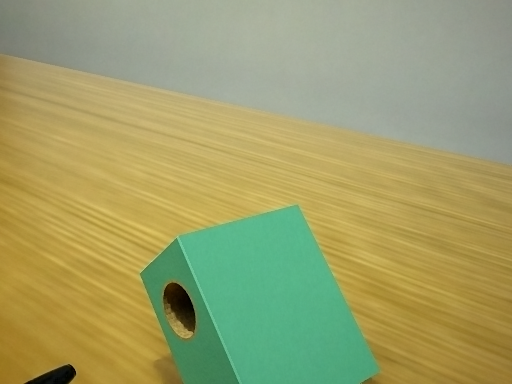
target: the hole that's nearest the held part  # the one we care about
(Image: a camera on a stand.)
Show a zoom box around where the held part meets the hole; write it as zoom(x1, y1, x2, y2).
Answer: zoom(0, 124, 260, 384)
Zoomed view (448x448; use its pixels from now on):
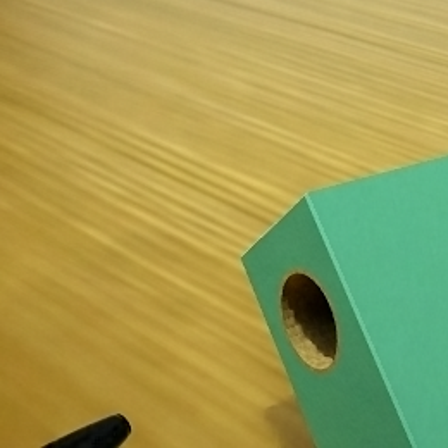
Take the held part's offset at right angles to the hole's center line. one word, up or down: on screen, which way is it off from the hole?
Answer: down
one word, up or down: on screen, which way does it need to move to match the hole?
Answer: up
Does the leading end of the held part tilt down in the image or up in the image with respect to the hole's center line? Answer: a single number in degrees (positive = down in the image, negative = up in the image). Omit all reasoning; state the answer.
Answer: -14
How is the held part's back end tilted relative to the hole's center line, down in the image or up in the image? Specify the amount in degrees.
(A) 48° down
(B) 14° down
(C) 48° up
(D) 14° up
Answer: B
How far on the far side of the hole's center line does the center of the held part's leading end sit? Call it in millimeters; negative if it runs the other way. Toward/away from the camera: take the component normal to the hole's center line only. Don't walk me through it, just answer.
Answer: -0.7
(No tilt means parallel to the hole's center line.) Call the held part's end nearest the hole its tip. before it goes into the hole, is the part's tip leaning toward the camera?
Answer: no
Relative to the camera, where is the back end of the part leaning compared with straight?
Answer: Toward the camera
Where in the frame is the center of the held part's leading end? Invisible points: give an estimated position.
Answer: (126, 422)
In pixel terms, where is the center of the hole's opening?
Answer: (308, 321)
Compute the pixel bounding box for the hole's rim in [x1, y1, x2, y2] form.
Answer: [281, 273, 337, 368]
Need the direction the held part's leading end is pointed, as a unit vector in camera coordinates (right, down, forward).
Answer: [0.58, -0.35, 0.73]
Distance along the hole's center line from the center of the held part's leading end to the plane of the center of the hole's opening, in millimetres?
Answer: 33.0 mm
